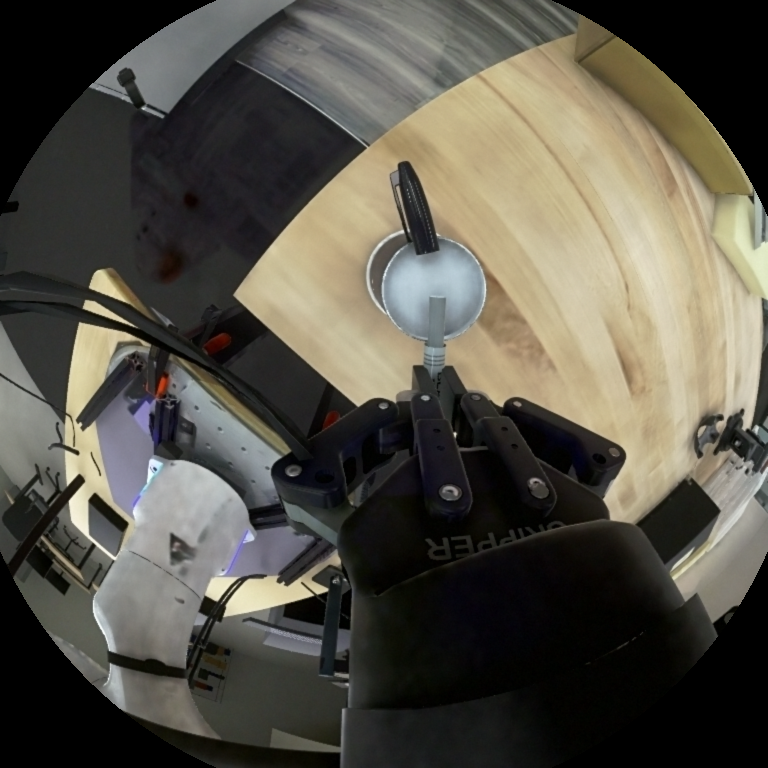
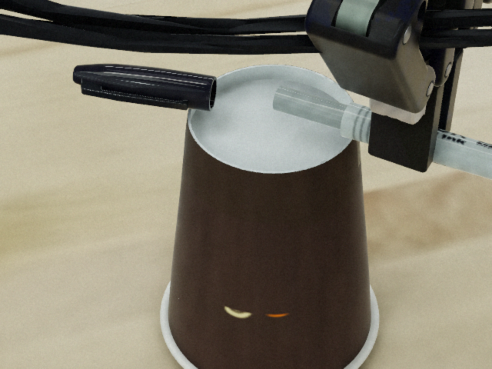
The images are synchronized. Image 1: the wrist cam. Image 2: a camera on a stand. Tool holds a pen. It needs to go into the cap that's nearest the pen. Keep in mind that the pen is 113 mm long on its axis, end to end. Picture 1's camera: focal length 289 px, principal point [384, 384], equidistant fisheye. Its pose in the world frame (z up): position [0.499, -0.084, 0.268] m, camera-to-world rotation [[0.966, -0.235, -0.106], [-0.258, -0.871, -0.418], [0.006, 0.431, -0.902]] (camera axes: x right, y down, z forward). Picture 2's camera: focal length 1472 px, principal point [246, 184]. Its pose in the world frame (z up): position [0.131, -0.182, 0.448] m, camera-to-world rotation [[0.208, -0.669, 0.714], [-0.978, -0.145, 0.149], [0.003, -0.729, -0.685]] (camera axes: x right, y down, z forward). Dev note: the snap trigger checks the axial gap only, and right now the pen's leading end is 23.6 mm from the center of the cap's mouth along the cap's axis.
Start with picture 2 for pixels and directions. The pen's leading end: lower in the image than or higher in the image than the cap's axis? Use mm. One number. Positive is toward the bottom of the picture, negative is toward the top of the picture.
-1.9
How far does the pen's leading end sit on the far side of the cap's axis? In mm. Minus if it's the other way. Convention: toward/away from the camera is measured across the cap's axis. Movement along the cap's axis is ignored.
-2.7
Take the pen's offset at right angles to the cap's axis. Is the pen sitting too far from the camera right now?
No
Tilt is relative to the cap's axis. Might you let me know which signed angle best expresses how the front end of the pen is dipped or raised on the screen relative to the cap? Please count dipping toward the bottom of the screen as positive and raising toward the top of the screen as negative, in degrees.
-8°
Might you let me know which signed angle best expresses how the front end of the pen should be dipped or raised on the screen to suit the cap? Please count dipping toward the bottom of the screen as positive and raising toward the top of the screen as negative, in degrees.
+8°
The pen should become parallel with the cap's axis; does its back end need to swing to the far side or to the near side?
Far side
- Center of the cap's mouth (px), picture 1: [428, 252]
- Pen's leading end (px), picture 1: [437, 296]
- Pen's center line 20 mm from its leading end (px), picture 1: [436, 333]
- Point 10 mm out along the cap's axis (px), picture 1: [432, 271]
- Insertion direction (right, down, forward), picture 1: [-0.26, -0.87, -0.43]
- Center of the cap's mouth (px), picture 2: [213, 93]
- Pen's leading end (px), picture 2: [278, 97]
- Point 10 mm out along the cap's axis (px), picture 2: [240, 98]
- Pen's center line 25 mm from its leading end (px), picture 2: [343, 117]
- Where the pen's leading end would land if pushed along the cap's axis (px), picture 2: [212, 88]
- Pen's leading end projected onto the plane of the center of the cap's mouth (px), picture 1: [427, 253]
